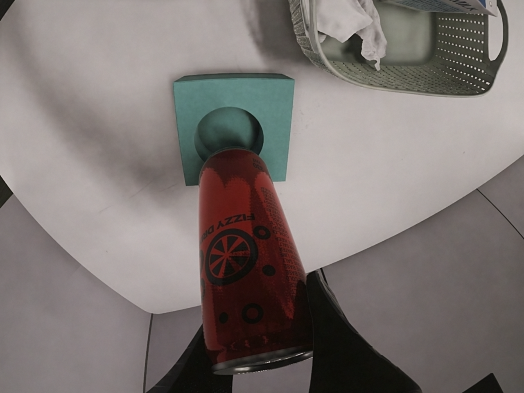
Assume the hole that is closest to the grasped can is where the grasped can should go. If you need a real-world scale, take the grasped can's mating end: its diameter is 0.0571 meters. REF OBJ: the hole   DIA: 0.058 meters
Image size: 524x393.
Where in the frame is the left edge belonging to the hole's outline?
[194, 142]
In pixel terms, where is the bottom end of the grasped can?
[233, 173]
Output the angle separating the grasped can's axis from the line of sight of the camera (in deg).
36°
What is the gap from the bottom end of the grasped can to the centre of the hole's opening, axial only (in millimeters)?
10 mm
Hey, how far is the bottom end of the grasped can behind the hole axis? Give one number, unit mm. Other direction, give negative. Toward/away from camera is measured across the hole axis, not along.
26
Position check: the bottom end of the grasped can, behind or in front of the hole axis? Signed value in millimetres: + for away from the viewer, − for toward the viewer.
26
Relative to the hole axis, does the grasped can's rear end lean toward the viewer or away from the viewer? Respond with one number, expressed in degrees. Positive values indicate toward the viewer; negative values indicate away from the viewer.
-5
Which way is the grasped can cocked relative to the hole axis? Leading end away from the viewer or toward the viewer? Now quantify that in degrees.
Toward, 5°
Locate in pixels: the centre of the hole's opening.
[228, 140]
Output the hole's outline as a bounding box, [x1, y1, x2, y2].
[194, 106, 263, 170]
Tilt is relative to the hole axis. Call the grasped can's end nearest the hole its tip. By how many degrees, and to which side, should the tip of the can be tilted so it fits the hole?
4° to the right
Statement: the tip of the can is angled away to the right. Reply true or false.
false
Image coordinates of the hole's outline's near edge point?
[228, 106]
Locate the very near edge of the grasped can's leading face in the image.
[232, 145]
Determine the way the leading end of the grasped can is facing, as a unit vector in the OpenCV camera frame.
[-0.20, -0.65, 0.73]
